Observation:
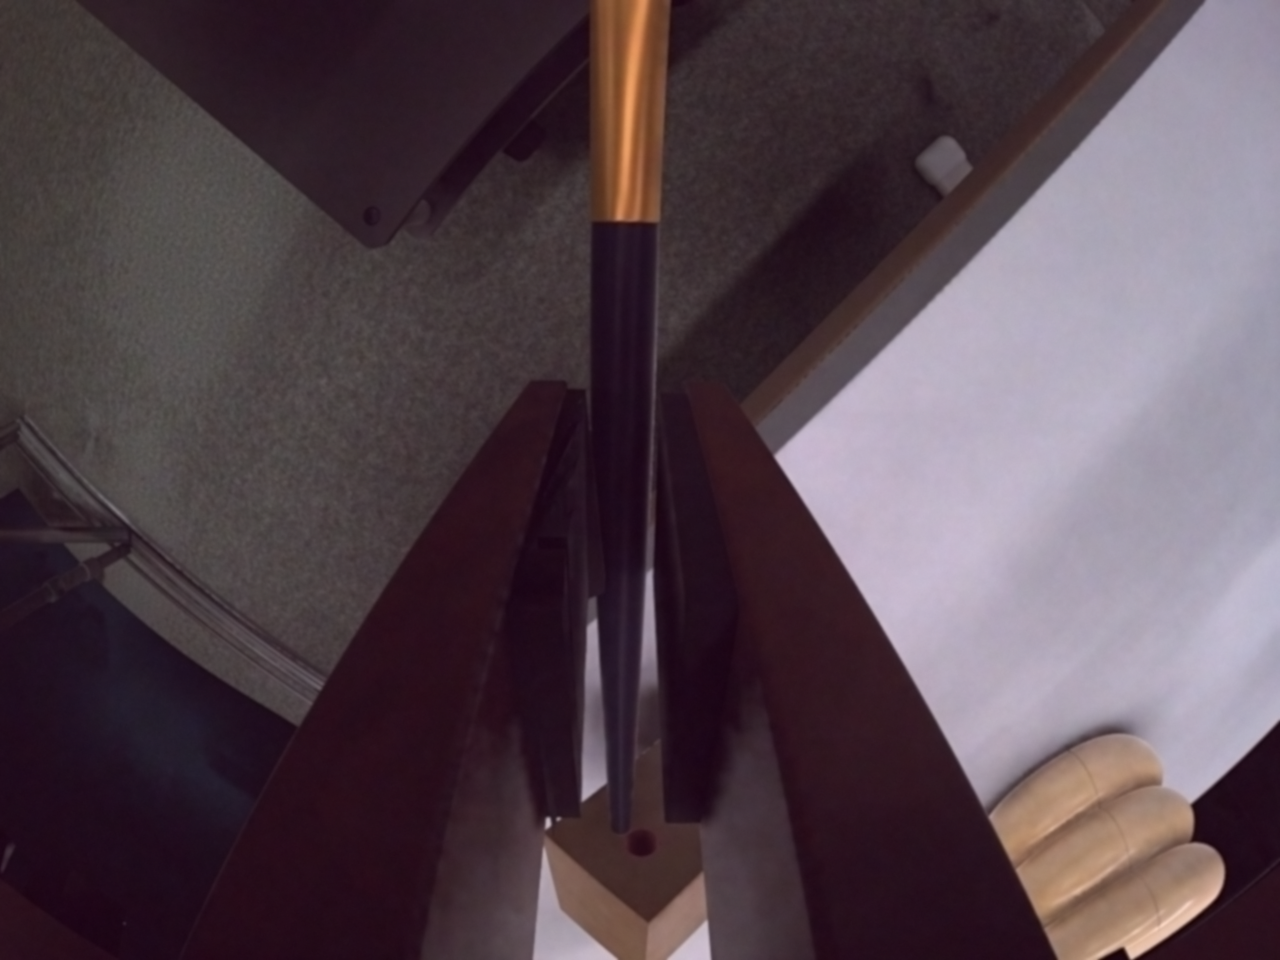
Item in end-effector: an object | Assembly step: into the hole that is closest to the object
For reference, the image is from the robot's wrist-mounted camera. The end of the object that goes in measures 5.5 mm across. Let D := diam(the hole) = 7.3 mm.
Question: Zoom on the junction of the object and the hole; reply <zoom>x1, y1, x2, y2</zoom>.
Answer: <zoom>530, 740, 700, 910</zoom>
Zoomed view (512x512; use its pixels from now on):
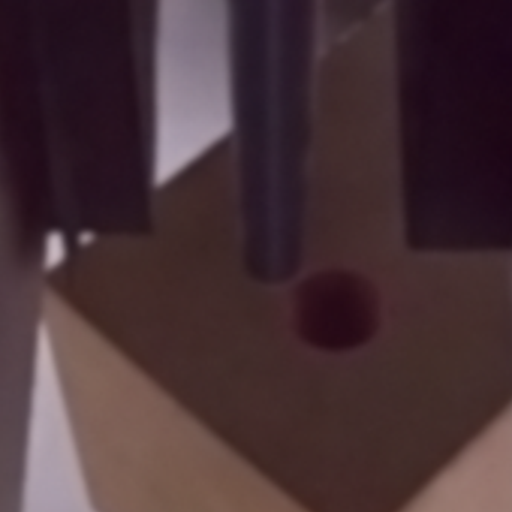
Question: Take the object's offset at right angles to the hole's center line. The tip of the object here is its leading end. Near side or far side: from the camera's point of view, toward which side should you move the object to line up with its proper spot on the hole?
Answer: Far side
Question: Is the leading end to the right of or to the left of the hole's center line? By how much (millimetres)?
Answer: 4.4 mm left
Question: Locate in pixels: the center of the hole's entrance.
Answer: (335, 309)
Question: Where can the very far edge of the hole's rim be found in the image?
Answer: (335, 269)
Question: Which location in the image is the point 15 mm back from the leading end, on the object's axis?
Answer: (272, 156)
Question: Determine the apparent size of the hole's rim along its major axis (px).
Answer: 100
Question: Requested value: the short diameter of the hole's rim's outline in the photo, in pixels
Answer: 82
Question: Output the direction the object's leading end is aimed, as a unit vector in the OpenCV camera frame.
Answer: [-0.02, 0.90, 0.44]
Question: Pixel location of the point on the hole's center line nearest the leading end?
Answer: (338, 229)
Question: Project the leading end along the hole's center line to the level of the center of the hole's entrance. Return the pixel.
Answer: (275, 349)
